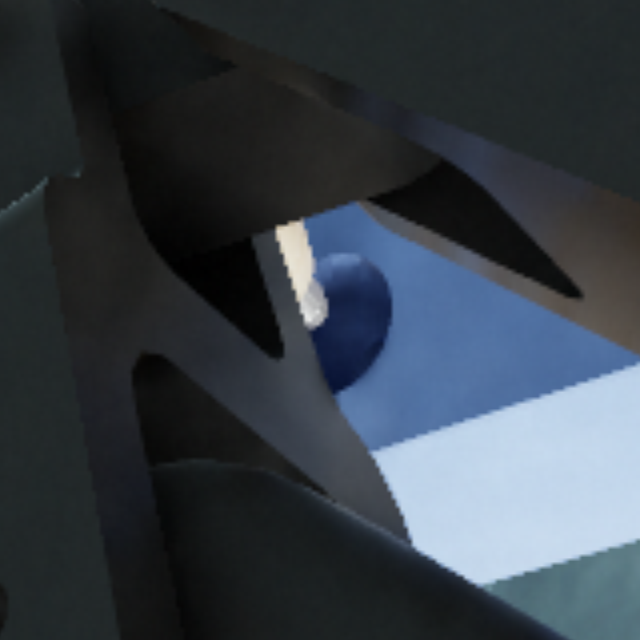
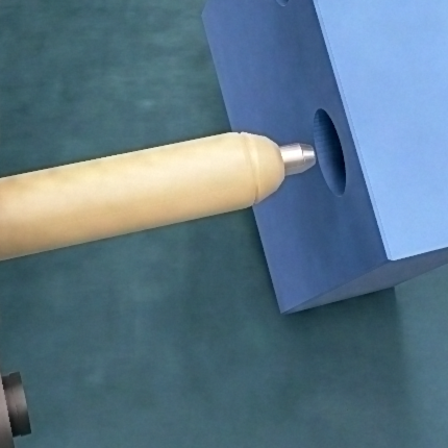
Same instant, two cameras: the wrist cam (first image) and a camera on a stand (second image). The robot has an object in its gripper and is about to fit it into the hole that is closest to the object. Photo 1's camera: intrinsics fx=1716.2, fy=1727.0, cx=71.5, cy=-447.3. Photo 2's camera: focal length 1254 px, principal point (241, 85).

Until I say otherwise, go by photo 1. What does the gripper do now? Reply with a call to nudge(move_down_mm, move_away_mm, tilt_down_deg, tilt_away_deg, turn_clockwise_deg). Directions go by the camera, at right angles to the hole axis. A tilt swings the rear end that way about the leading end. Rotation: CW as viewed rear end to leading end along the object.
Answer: nudge(-0.2, 0.5, 0, 1, 0)
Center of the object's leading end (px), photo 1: (315, 313)
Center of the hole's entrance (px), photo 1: (328, 323)
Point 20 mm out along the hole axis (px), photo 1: (218, 223)
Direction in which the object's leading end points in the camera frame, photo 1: [0.60, 0.68, 0.43]
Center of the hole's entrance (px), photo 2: (329, 152)
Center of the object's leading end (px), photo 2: (313, 154)
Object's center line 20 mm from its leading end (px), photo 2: (199, 178)
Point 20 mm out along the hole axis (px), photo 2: (216, 178)
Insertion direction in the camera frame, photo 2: [0.95, -0.20, 0.23]
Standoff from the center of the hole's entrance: 2.9 mm
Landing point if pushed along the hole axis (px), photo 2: (329, 150)
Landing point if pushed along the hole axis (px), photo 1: (330, 327)
